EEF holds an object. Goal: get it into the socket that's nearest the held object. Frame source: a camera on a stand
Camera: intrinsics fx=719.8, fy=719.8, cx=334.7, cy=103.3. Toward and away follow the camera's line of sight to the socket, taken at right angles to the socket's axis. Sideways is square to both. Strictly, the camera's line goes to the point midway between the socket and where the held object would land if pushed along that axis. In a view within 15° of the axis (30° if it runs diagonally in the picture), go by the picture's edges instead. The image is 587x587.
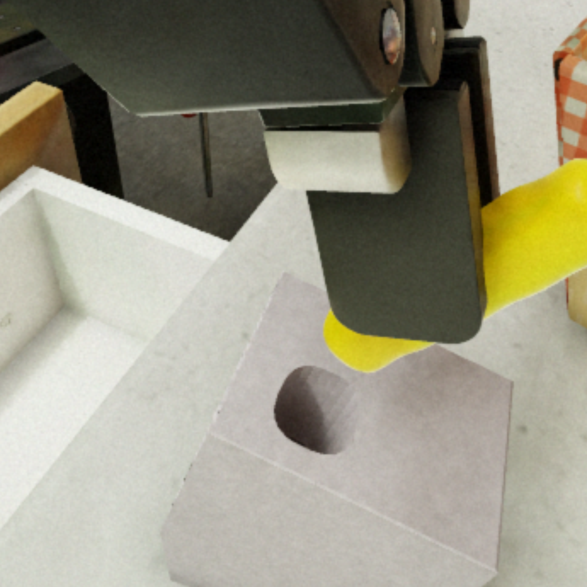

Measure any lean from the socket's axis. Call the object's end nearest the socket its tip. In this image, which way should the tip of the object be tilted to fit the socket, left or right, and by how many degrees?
Right, 21 degrees
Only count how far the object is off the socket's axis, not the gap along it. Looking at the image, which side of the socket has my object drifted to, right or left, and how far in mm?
Left, 2.6 mm
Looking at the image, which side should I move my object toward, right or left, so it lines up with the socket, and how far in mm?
Right, 2.6 mm
